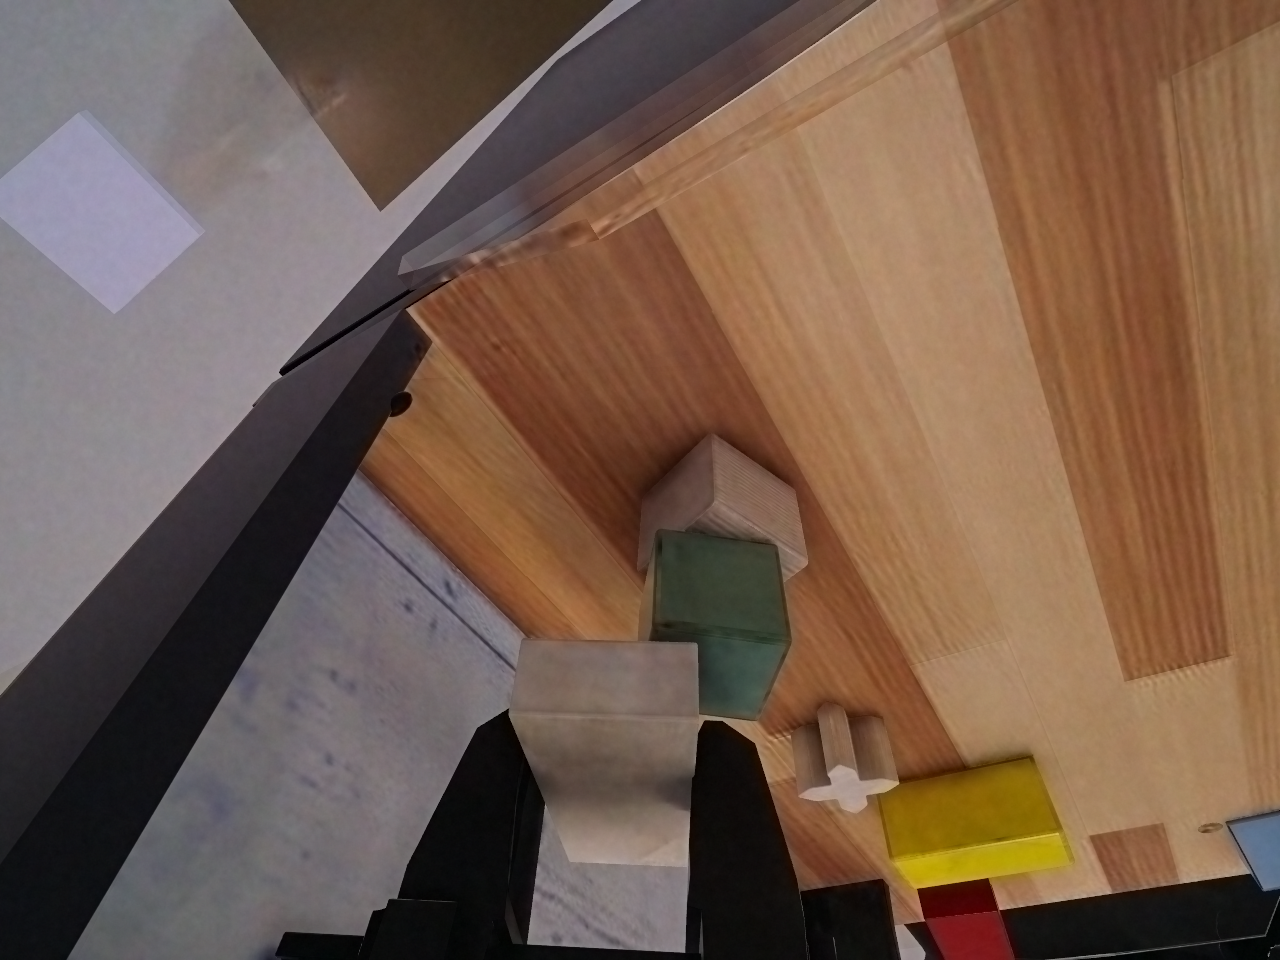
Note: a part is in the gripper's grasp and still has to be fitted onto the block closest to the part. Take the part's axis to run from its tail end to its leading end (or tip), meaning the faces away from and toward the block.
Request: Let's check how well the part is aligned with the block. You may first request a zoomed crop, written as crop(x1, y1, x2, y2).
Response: crop(360, 330, 940, 910)
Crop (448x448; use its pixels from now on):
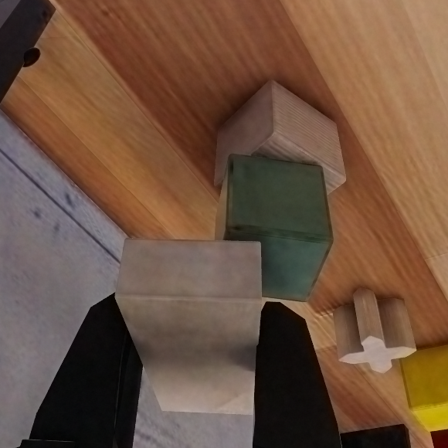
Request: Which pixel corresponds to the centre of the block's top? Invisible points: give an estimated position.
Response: (269, 268)
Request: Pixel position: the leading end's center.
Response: (202, 317)
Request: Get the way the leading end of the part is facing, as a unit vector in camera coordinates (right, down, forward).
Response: [0.05, -0.75, 0.66]
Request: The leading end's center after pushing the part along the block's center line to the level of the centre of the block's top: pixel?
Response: (204, 290)
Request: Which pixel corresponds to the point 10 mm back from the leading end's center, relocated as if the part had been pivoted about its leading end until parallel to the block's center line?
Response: (199, 352)
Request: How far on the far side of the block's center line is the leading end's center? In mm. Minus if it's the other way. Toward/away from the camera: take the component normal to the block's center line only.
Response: +12
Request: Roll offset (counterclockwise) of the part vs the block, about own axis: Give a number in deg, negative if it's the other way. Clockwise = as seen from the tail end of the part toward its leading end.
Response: +9
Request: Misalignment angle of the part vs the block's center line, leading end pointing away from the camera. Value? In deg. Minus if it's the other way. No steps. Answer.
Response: -10
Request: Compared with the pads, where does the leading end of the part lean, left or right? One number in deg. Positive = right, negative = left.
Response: 0
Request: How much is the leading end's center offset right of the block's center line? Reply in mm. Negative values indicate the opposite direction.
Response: -18
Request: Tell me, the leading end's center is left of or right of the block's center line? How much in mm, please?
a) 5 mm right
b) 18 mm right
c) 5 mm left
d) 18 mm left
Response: d
